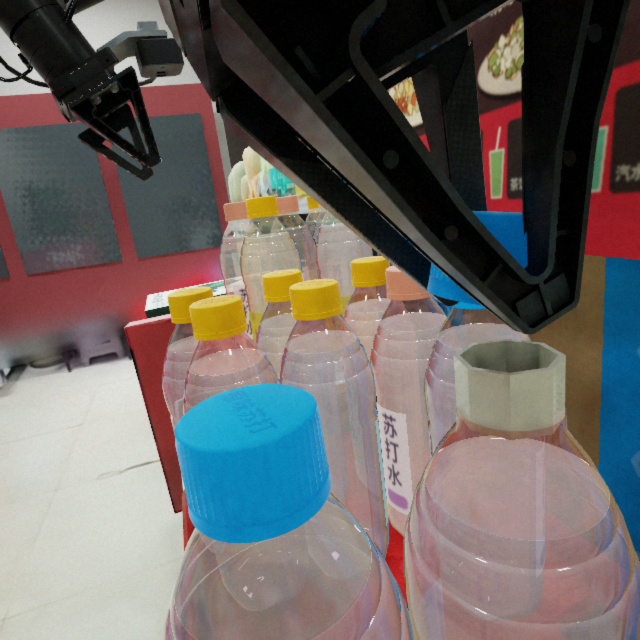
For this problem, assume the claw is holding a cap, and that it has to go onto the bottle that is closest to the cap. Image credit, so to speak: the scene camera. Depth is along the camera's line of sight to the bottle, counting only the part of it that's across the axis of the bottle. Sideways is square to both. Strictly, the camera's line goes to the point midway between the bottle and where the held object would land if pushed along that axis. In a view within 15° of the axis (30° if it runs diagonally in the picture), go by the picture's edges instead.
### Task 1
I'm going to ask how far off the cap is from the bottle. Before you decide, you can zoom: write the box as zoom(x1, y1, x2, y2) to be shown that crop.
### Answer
zoom(410, 190, 640, 420)
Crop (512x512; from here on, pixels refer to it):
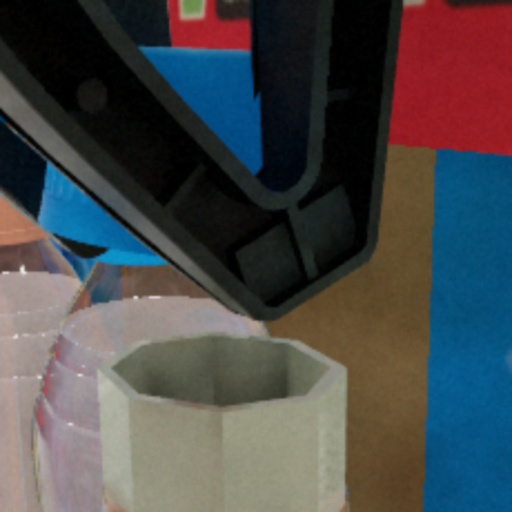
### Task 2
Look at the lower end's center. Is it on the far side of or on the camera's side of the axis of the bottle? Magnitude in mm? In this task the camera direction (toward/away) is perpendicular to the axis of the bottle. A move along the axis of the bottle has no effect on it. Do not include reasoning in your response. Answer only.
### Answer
0.4 mm to the far side
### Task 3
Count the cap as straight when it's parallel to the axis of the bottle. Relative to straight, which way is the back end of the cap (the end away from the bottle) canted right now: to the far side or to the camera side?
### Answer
Far side
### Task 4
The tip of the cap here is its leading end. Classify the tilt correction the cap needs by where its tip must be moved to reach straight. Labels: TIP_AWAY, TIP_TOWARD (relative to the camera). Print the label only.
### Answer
TIP_AWAY
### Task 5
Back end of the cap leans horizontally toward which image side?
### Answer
Right
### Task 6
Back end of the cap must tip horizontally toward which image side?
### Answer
Left
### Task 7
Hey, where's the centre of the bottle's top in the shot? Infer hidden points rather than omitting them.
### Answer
(216,367)
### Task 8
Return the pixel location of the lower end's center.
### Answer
(184,233)
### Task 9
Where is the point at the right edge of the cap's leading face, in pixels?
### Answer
(344,249)
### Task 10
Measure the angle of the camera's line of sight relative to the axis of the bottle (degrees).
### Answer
69
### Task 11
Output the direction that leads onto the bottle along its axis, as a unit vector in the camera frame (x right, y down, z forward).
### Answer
[0.13, 0.96, 0.25]
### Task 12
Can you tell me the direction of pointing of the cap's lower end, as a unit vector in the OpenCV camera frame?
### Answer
[-0.04, 0.97, 0.24]
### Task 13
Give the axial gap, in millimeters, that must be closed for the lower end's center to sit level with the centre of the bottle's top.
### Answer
15.5 mm
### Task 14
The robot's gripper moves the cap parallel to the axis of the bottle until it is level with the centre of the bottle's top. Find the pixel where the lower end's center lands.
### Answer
(188,366)
